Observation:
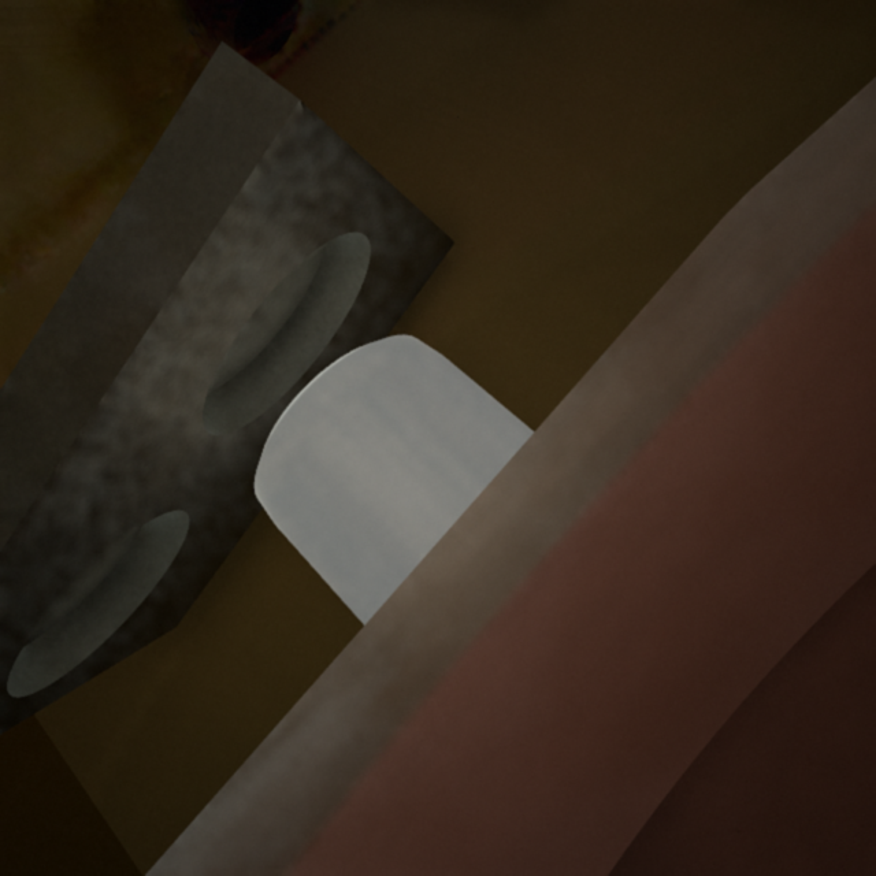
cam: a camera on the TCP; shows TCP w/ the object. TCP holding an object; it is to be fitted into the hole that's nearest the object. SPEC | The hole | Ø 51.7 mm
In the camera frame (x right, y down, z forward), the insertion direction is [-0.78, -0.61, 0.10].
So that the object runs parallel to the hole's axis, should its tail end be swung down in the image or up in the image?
Up
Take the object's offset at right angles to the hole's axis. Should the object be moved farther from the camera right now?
No
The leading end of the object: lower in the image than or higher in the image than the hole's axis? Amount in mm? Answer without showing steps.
Lower, 7.2 mm
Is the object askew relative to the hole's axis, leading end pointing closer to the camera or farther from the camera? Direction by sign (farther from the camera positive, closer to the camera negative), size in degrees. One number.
12
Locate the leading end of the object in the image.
(334, 414)
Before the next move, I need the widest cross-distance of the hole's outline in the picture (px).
252 px
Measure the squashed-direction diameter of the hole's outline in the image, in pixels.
78 px
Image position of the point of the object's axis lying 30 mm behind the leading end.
(430, 508)
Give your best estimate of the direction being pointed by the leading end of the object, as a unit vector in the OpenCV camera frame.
[-0.70, -0.65, 0.30]
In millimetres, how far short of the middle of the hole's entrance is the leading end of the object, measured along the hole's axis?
15.3 mm
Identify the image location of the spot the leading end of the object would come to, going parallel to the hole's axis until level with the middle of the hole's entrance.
(280, 372)
